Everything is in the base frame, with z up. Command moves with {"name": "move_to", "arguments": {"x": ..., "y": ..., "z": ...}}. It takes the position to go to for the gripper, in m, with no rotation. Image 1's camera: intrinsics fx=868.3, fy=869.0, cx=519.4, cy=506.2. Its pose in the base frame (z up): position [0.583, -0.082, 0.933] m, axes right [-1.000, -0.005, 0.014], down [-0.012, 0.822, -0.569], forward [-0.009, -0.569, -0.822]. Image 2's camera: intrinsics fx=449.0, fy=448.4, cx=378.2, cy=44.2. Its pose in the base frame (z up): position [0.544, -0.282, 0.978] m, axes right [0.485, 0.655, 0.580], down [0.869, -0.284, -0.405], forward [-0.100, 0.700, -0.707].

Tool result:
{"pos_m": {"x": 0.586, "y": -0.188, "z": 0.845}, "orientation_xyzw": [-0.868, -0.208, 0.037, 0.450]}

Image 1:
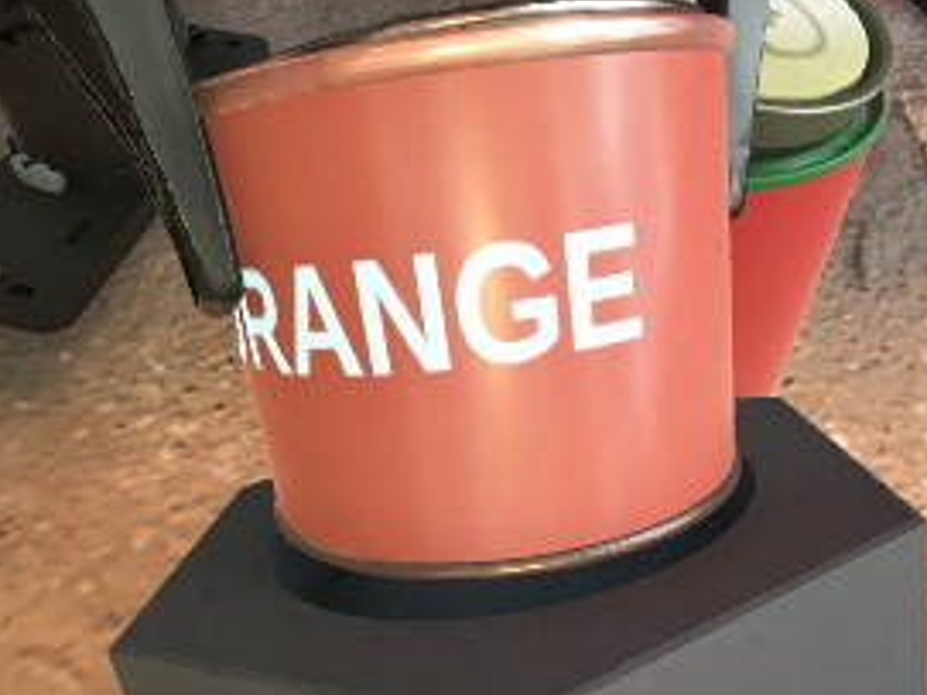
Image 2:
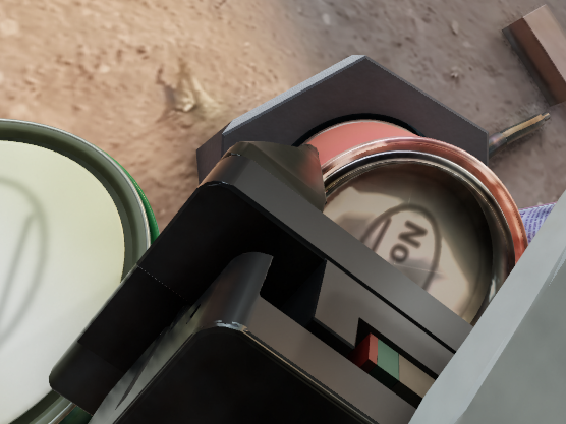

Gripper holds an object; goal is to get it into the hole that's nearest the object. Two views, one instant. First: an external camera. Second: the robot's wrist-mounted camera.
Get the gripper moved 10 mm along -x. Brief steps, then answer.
Now at {"x": 0.586, "y": -0.188, "z": 0.845}
Move by {"x": -0.010, "y": 0.000, "z": 0.000}
x: 0.586 - 0.010 = 0.576
y: -0.188 + 0.000 = -0.188
z: 0.845 + 0.000 = 0.845
So: {"name": "move_to", "arguments": {"x": 0.576, "y": -0.188, "z": 0.845}}
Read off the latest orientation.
[-0.868, -0.208, 0.037, 0.450]
